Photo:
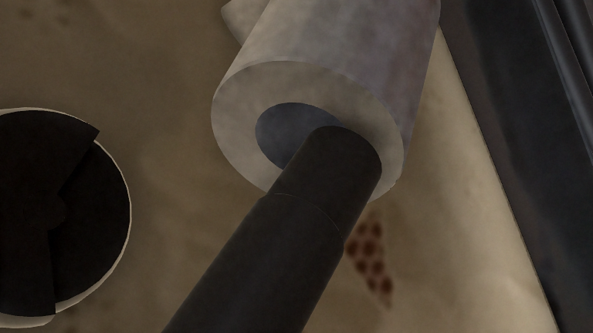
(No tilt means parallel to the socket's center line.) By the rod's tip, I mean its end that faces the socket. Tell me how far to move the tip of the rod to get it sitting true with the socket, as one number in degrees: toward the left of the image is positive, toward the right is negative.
10°
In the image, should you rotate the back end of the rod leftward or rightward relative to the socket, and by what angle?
Rightward, 10°
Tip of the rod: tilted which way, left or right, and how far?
10° to the right
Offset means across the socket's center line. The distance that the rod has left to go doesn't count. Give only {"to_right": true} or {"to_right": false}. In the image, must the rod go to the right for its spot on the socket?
{"to_right": false}
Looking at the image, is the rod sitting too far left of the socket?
No
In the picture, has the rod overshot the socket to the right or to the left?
It has overshot to the right.
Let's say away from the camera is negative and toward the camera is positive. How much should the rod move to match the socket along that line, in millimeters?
-3 mm
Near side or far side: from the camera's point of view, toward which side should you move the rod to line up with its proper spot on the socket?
Far side
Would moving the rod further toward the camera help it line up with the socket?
No
